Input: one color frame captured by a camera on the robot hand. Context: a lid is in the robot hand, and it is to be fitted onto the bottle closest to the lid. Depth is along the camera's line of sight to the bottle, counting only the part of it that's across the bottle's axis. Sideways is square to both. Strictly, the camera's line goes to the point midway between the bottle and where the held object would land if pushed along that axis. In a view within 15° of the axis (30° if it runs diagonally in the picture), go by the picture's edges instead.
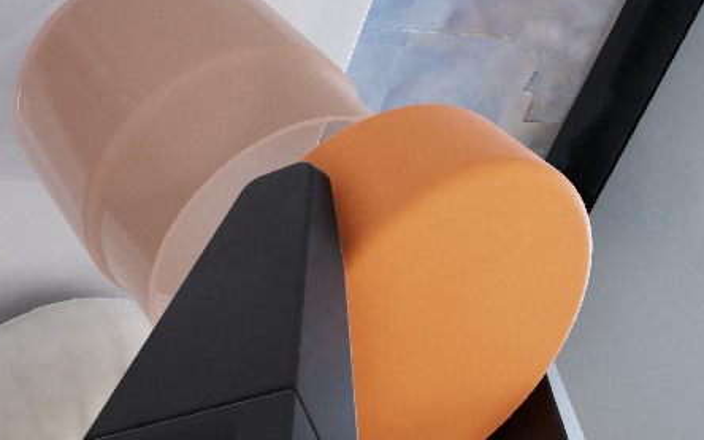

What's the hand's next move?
Swing the lid's rear end 6.6° to the far side, pivoting on its leading end. Shift the lid 7 mm left. Then push it straight on.
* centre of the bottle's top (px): x=293, y=245
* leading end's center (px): x=381, y=270
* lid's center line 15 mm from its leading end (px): x=440, y=327
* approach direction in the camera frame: [-0.62, -0.51, 0.59]
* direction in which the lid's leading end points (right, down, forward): [-0.60, -0.43, 0.67]
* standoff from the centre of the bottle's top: 15 mm
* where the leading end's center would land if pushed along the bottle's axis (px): x=327, y=213
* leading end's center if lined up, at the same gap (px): x=345, y=305
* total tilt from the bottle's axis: 6.8°
